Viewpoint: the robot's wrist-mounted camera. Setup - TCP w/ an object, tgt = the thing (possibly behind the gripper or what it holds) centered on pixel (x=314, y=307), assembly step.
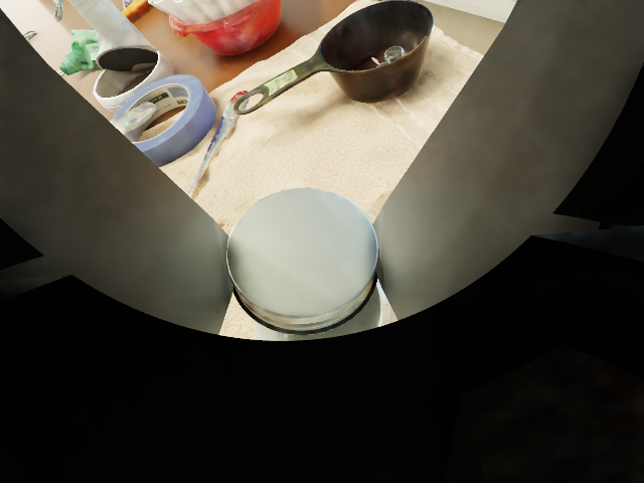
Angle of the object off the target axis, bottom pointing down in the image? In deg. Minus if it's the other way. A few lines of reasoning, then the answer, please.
Bottom at (304, 263)
10 mm back along its center line: (302, 245)
If it were straight, that would be at (292, 247)
The difference has a component of 1.0 px up in the image
At about 3.16 px/mm, that's 1.0 / 3.16 = 0.3 mm
Its back end leans asin(0.3 / 10) = 2° that way, so its bottom points down in the image
Answer: 2
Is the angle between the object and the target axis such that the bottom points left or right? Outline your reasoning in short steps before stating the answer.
Bottom at (304, 263)
10 mm back along its center line: (302, 245)
If it were straight, that would be at (292, 247)
The difference has a component of 9.3 px right
At about 3.5 px/mm, that's 9.3 / 3.5 = 2.7 mm
Its back end leans asin(2.7 / 10) = 16° that way, so its bottom points left
Answer: Left
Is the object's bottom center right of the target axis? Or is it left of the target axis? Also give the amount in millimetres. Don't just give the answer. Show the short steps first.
Bottom at (304, 263), target at (314, 307)
Gap along the axis ≈ 6.2 mm
Pushed straight on, it lands at (310, 272)
Its miss has a component of 4.2 px left
Scale that way ≈ 3.19 px/mm
Offset = 4.2 / 3.19 = 1.3 mm
Answer: Left, 1.3 mm
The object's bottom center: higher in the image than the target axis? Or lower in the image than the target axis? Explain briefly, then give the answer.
Bottom at (304, 263), target at (314, 307)
Gap along the axis ≈ 6.2 mm
Pushed straight on, it lands at (310, 272)
Its miss has a component of 36.1 px up in the image
Scale that way ≈ 3.07 px/mm
Offset = 36.1 / 3.07 = 11.8 mm
Answer: Higher
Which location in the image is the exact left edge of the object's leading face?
(230, 263)
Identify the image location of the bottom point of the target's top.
(313, 378)
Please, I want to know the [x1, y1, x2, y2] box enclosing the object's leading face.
[229, 205, 378, 335]
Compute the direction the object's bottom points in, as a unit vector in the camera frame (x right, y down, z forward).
[0.01, 0.54, 0.84]
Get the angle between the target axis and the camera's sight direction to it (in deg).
27°
